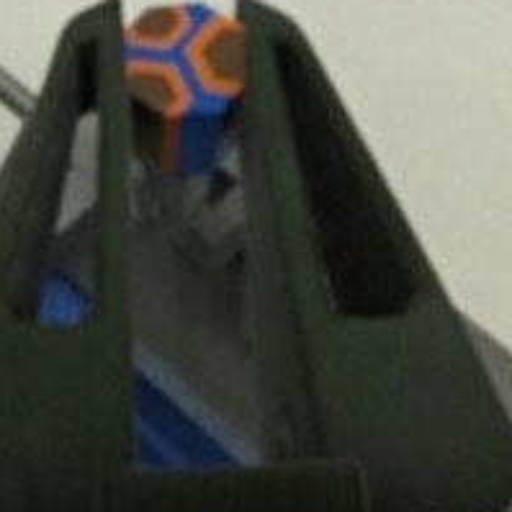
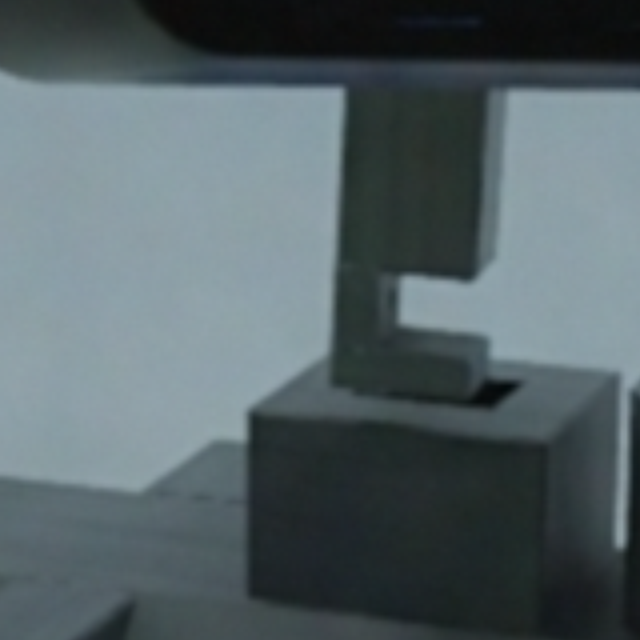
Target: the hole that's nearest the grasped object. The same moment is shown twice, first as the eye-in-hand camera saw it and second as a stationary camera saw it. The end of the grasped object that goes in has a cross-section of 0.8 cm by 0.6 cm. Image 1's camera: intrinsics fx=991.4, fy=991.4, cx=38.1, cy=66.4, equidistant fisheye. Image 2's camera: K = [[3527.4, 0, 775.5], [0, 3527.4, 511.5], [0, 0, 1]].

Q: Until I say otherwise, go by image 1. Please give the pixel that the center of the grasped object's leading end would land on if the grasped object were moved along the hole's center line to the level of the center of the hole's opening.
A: (173, 219)

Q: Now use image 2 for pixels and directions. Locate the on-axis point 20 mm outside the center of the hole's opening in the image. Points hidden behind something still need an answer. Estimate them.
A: (443, 50)

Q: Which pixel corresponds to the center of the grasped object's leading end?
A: (408, 383)

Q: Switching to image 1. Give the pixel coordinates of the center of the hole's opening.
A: (206, 179)

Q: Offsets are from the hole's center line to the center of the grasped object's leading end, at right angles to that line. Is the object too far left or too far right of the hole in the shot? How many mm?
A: Left, 5.3 mm

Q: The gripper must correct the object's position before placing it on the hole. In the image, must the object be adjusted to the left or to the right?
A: To the right

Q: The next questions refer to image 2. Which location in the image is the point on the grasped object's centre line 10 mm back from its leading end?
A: (419, 208)

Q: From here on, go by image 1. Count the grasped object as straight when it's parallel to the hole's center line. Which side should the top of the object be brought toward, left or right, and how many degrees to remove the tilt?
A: Left, 3°

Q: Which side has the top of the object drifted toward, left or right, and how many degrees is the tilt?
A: Right, 3°

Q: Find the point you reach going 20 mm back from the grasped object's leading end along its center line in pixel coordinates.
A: (177, 147)

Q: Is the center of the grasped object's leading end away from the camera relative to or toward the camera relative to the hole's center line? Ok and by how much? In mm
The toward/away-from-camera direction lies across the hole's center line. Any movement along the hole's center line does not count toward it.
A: Toward, 7.2 mm

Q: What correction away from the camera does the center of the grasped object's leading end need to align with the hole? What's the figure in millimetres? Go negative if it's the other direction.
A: +7.2

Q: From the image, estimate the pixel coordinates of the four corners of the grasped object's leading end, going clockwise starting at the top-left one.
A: (164, 183), (205, 212), (182, 240), (141, 210)

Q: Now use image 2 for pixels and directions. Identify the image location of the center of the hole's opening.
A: (438, 388)

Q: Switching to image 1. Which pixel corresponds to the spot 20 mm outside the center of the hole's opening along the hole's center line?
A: (208, 111)

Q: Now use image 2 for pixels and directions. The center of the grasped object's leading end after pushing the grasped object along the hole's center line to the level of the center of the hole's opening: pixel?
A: (408, 429)

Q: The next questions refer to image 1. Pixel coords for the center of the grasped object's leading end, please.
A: (173, 211)

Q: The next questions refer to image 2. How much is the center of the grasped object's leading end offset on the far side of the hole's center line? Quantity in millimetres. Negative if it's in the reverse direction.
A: -8.7

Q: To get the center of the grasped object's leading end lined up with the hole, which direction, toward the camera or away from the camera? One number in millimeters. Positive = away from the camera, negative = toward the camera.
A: +8.7
